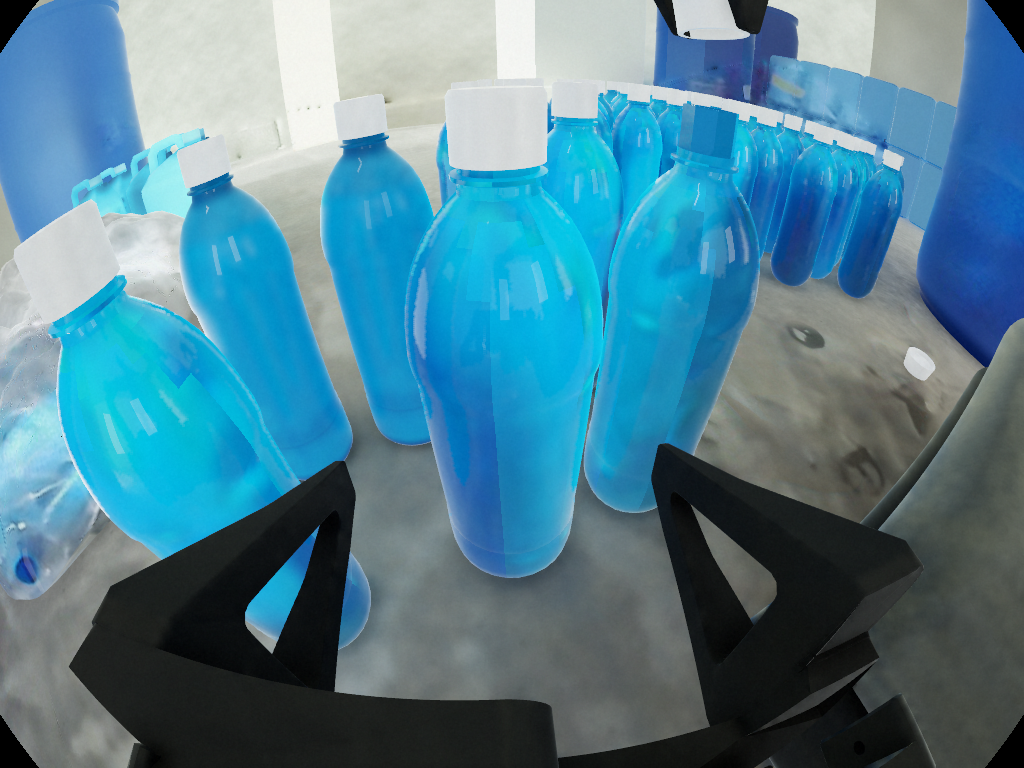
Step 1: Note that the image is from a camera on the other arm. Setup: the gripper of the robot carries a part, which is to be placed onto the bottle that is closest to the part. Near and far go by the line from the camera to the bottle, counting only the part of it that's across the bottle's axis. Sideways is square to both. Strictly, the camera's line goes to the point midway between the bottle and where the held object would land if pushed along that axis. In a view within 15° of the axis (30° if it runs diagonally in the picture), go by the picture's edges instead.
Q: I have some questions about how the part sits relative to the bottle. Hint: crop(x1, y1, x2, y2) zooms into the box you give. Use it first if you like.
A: crop(660, 0, 860, 200)
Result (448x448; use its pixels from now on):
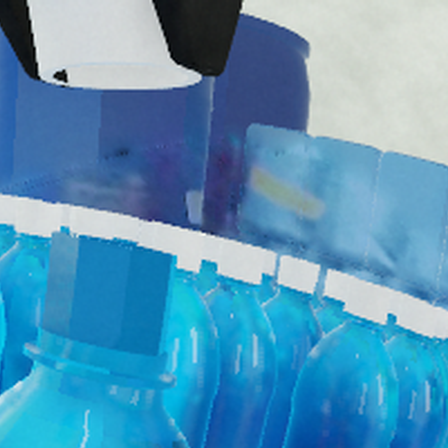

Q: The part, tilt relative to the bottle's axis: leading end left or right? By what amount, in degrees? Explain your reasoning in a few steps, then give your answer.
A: Leading end at (120, 76)
10 mm back along its center line: (113, 28)
If it were straight, that would be at (122, 29)
The difference has a component of 9.5 px left
At about 5.41 px/mm, that's 9.5 / 5.41 = 1.8 mm
Its top leans asin(1.8 / 10) = 10° that way, so its leading end points right
So: right, 10°

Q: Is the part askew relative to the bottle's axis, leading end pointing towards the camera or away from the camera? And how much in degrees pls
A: towards, 3°
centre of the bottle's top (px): (115, 242)
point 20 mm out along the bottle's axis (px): (125, 146)
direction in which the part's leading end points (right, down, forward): [0.16, 0.81, 0.57]
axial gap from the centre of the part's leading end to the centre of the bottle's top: 34.1 mm
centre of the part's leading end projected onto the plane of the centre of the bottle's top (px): (106, 240)
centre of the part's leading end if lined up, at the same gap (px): (130, 79)
